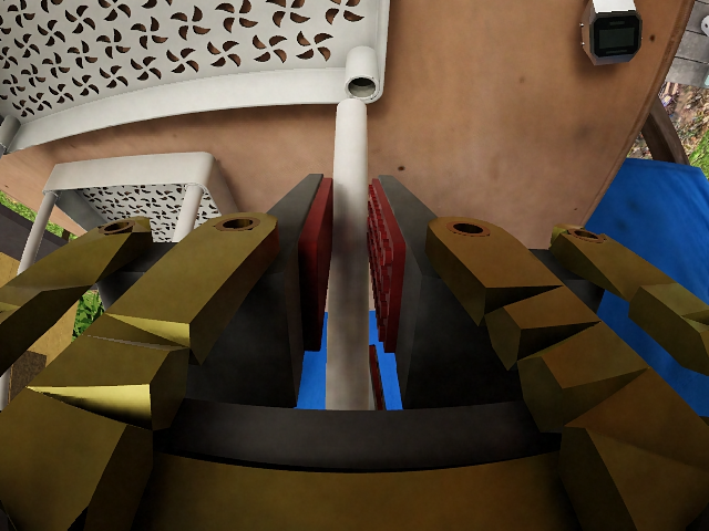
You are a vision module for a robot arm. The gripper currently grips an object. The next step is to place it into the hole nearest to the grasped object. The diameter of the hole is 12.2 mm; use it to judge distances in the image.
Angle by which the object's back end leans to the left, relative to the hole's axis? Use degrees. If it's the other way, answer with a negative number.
-1
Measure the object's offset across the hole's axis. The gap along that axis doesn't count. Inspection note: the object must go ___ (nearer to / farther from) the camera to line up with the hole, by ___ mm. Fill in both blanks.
Farther from, 4.1 mm
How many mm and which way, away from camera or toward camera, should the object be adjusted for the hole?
4.1 mm away from the camera.
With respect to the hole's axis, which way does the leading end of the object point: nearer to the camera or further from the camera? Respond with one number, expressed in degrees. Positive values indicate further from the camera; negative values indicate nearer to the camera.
0
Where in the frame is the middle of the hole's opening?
(362, 88)
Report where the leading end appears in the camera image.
(351, 108)
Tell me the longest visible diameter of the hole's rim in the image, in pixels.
27 px
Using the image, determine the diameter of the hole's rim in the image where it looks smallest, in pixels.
20 px
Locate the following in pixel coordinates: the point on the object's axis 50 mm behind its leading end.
(349, 212)
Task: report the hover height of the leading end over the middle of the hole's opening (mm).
18.6 mm
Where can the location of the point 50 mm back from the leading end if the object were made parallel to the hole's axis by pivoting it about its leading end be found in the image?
(347, 212)
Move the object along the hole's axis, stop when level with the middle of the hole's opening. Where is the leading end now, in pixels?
(353, 81)
